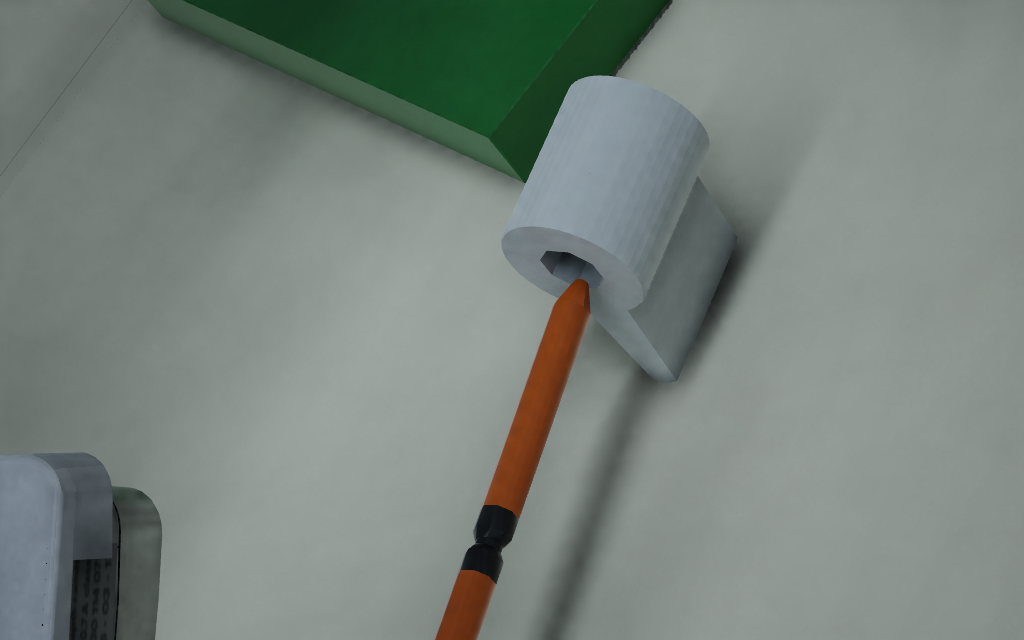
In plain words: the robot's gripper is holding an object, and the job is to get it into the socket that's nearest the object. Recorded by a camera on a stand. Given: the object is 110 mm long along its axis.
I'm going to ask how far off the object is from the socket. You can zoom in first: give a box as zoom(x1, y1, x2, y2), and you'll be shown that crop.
zoom(490, 190, 710, 410)
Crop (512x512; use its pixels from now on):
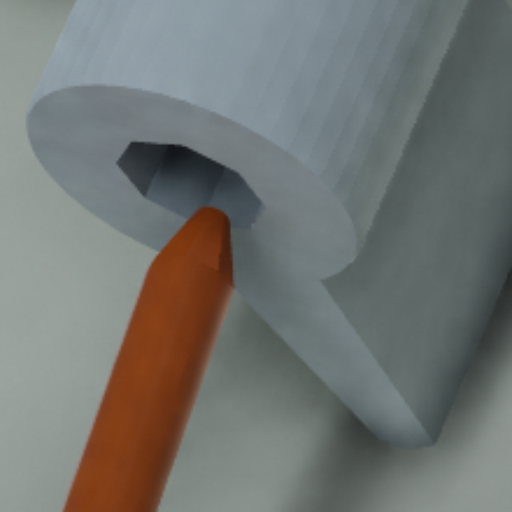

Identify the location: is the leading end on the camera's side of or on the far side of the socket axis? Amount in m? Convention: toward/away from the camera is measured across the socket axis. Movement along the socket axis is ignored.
Far side, 0.0026 m

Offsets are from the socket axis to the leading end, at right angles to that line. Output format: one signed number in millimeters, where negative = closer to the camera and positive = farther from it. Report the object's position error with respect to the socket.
2.6

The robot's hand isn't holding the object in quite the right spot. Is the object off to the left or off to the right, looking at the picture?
It's off to the right.

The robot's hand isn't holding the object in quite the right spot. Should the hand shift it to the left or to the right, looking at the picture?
It should shift it to the left.

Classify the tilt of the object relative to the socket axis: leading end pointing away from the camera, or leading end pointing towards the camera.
Away

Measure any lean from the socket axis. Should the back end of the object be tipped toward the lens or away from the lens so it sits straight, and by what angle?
Away from the lens, 5°

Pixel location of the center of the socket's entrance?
(191, 185)

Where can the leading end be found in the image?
(212, 216)

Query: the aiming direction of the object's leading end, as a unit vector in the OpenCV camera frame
[0.30, -0.82, 0.48]

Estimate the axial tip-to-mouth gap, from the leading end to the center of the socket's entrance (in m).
0.0004 m

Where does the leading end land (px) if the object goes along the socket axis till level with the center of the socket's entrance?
(214, 211)
